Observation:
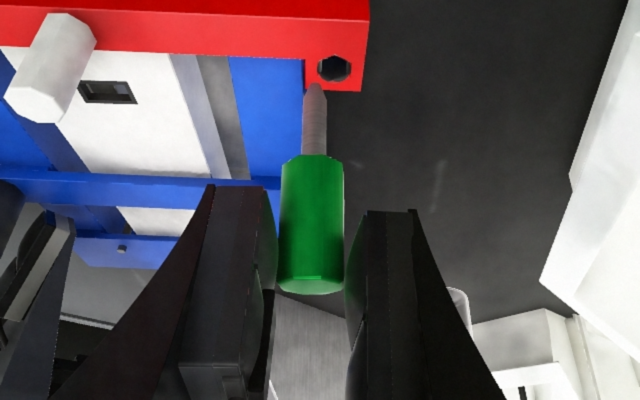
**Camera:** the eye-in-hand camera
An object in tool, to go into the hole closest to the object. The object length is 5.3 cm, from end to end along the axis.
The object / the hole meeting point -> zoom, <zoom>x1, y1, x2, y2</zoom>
<zoom>210, 0, 430, 220</zoom>
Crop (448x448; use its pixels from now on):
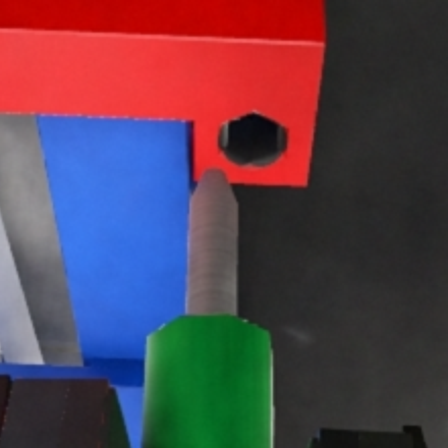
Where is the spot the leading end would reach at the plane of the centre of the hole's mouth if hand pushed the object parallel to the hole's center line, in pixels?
[217, 124]
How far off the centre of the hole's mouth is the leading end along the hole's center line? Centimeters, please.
0.9 cm
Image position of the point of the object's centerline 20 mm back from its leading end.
[211, 310]
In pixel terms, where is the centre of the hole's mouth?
[252, 142]
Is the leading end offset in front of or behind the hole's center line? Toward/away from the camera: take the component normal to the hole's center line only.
In front
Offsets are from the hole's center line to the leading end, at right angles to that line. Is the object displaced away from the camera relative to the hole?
No
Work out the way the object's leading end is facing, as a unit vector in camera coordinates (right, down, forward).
[0.01, -0.91, 0.41]
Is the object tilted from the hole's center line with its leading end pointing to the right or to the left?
Left
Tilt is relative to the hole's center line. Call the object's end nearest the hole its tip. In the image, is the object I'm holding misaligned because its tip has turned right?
No
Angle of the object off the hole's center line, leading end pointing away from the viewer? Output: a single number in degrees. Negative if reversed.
-7.3
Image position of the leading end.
[214, 173]
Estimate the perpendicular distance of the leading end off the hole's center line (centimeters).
0.6
